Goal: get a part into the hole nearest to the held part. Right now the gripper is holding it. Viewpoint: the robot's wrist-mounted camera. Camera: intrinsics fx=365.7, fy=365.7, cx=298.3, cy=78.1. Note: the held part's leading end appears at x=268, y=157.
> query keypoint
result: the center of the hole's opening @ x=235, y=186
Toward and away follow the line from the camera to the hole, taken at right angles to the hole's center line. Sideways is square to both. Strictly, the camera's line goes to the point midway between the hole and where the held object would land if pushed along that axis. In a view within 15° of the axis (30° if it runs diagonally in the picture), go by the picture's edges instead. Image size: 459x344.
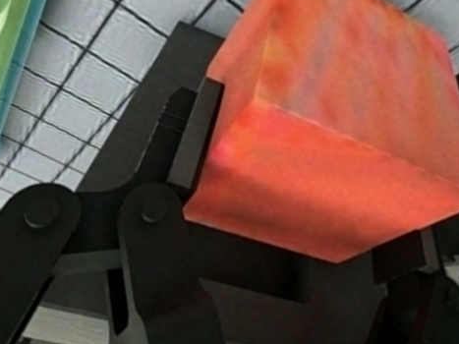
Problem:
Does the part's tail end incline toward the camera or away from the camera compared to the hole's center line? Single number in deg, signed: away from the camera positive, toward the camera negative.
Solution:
-1

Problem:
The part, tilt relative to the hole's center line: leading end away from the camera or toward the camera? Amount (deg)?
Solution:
1° away

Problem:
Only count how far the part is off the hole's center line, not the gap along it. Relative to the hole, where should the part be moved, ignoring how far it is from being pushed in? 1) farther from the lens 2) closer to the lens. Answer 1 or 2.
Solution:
2

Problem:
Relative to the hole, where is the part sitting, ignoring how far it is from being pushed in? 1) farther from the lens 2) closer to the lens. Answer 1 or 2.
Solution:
1

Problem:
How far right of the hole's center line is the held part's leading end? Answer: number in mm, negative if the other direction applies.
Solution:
4.9

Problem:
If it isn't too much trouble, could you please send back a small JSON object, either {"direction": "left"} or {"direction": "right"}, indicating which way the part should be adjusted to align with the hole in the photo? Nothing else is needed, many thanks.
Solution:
{"direction": "left"}

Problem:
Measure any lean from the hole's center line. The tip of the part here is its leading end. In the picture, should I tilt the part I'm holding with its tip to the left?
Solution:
No

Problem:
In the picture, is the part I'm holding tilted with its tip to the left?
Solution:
Yes

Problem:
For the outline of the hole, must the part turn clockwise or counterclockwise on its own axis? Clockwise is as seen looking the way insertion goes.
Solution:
Clockwise

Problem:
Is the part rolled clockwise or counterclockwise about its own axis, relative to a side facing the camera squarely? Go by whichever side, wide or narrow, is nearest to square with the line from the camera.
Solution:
Counterclockwise
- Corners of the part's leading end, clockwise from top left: x=209, y=66, x=338, y=123, x=338, y=265, x=156, y=212
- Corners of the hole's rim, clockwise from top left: x=175, y=94, x=321, y=145, x=314, y=306, x=98, y=252
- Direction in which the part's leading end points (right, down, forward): [-0.51, 0.58, 0.64]
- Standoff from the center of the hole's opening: 10.8 mm
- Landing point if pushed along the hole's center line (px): x=259, y=170
